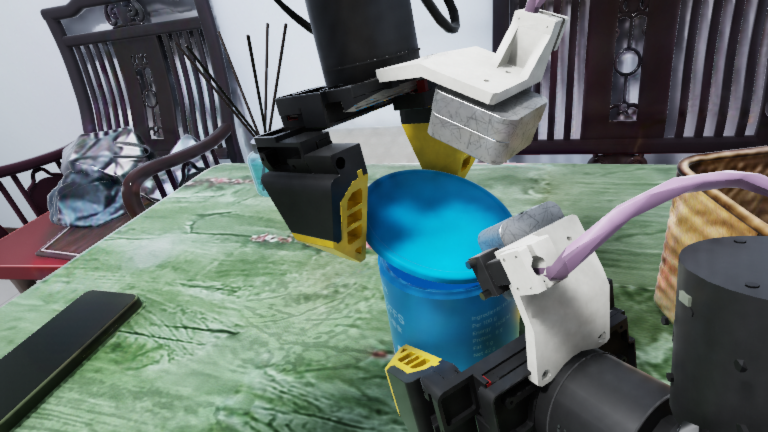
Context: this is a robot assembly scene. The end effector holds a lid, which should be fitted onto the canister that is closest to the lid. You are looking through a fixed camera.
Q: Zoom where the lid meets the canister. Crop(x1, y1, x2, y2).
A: crop(300, 80, 570, 350)
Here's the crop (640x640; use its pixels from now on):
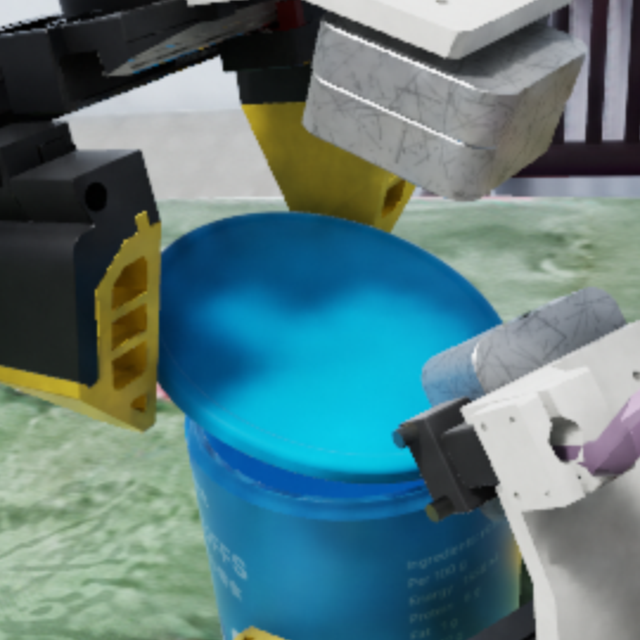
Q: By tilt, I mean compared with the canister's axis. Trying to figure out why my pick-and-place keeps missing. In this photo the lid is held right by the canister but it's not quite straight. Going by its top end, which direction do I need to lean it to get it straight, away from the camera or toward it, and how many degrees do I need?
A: Away from the camera, 9°
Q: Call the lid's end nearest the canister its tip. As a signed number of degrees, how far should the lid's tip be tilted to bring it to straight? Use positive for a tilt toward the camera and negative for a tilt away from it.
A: +9°
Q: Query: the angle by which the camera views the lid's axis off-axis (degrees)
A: 51°
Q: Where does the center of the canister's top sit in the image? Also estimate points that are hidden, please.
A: x=348, y=396
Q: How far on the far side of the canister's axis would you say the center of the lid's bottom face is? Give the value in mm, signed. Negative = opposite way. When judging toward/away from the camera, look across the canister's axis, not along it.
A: -11.0
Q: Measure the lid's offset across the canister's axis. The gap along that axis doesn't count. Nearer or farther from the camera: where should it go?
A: farther
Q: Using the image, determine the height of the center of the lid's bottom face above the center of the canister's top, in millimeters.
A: 27.8 mm
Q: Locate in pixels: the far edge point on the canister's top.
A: x=340, y=316
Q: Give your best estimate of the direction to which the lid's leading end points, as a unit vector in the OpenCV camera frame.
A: [-0.15, 0.75, 0.64]
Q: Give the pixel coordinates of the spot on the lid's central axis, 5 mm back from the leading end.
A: x=329, y=322
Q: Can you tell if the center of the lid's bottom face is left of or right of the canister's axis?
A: Left
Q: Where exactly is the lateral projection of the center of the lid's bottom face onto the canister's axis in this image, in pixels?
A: x=341, y=313
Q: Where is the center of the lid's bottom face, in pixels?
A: x=325, y=336
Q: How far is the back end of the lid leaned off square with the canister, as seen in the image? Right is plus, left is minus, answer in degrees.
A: 17°
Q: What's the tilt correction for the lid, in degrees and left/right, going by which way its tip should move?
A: 17° right
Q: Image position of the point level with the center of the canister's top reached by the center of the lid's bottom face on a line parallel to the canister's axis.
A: x=333, y=421
